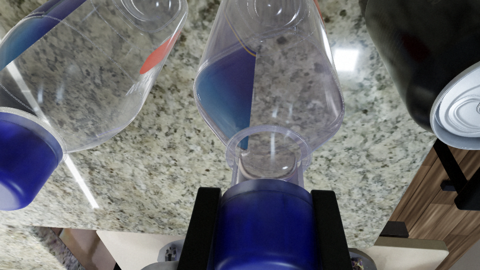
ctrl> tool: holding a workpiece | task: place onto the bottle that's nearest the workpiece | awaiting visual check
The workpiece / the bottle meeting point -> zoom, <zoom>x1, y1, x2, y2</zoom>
<zoom>210, 120, 360, 270</zoom>
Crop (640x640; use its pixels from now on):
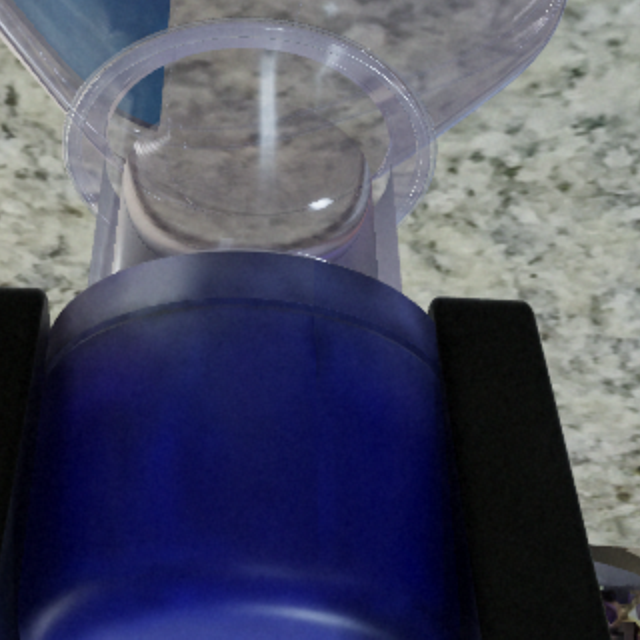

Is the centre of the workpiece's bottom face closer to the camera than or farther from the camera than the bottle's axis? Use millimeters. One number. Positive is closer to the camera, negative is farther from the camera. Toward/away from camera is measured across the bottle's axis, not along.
0.4

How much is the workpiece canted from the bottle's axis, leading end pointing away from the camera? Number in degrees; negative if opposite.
-3.6

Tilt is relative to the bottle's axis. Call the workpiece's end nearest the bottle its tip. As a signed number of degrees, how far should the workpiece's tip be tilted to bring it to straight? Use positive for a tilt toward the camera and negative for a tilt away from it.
-3.6°
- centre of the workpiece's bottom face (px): [245, 362]
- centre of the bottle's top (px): [242, 340]
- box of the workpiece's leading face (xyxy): [47, 248, 449, 455]
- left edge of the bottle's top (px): [81, 333]
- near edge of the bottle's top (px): [244, 237]
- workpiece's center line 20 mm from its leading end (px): [240, 629]
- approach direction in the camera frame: [0.08, -0.69, 0.72]
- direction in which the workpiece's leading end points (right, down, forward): [0.08, -0.73, 0.68]
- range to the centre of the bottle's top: 10.4 cm
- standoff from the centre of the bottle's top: 2.3 mm
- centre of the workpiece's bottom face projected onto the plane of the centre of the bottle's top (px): [245, 337]
